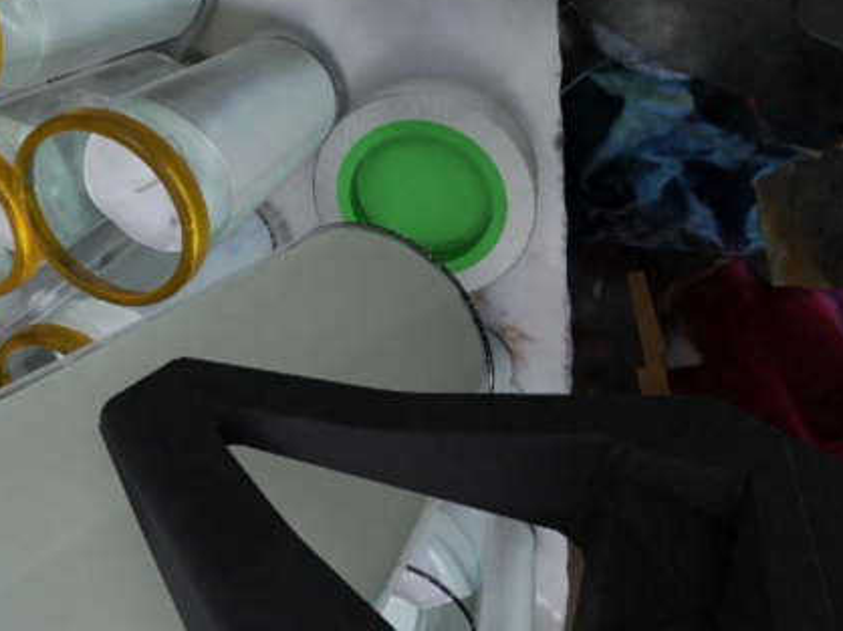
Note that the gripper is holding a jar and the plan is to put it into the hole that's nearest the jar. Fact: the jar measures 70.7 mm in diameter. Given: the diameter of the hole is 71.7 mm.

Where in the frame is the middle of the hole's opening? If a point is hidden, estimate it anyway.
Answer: [418, 202]
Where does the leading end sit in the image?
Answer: [368, 346]
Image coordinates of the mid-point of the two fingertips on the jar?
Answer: [118, 558]
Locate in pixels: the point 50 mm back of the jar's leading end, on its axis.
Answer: [248, 460]
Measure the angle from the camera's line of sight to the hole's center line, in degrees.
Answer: 29 deg
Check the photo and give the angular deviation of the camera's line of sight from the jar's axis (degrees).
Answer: 40 deg
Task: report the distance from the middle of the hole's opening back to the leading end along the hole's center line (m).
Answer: 0.131 m
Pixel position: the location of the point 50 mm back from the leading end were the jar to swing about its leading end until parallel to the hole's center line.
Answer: [298, 514]
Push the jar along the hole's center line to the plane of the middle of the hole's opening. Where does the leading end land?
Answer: [444, 163]
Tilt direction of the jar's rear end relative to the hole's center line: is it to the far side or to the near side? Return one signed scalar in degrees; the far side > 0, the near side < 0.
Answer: -6
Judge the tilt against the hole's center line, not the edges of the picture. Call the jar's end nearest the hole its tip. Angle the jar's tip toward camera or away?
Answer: toward
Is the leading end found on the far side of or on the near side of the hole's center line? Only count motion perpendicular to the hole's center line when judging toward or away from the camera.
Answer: Near side
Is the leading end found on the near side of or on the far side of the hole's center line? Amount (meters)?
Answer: Near side, 0.025 m
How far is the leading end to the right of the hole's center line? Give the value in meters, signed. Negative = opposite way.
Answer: +0.004
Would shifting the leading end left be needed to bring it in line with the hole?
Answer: Yes
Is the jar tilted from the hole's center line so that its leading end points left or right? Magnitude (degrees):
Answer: Right, 15 deg
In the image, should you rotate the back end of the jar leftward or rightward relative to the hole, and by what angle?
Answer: Rightward, 15°
